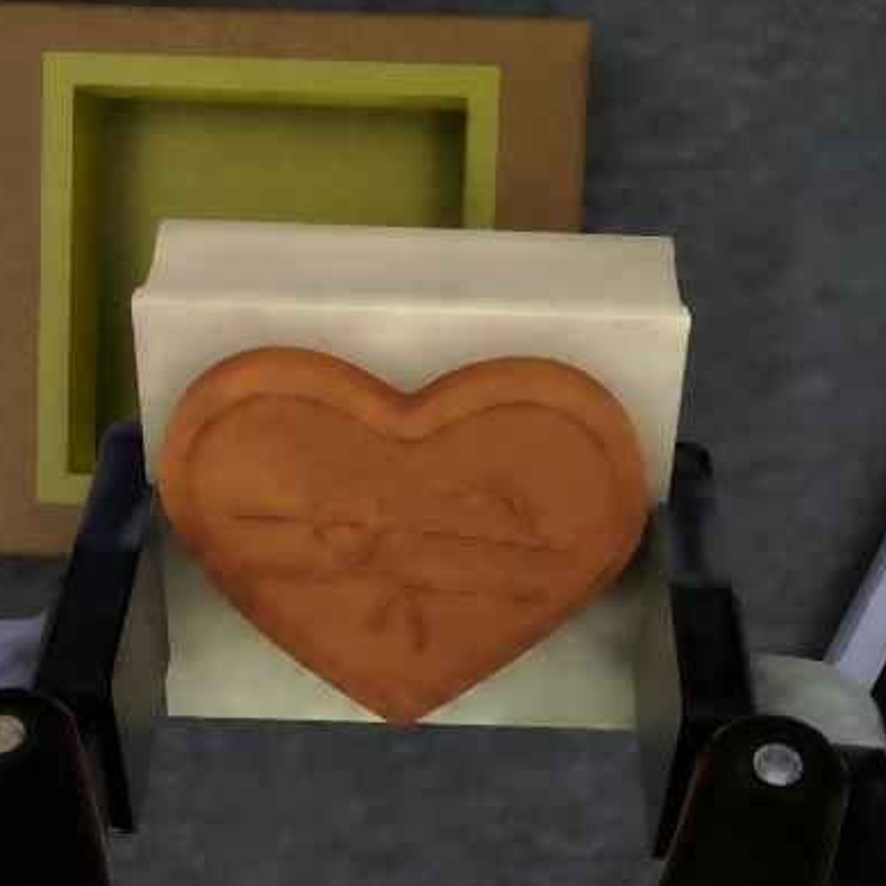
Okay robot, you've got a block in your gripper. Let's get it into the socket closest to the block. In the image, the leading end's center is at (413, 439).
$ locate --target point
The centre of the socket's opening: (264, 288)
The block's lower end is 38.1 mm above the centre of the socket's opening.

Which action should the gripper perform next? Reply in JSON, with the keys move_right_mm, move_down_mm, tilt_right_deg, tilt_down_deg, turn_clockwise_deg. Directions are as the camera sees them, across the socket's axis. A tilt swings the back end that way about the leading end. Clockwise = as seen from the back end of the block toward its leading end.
{"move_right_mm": -22.9, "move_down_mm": -17.3, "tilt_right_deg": -2, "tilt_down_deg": -28, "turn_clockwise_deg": -1}
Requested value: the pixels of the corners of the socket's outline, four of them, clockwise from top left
(73, 83), (467, 96), (453, 490), (66, 473)
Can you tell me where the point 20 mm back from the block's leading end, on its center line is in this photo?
(406, 549)
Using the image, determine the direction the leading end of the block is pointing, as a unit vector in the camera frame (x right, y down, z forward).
[0.00, -0.55, 0.84]
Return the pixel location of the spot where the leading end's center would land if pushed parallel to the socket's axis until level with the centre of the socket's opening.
(437, 419)
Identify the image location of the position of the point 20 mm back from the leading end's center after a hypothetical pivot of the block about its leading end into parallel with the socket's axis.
(396, 454)
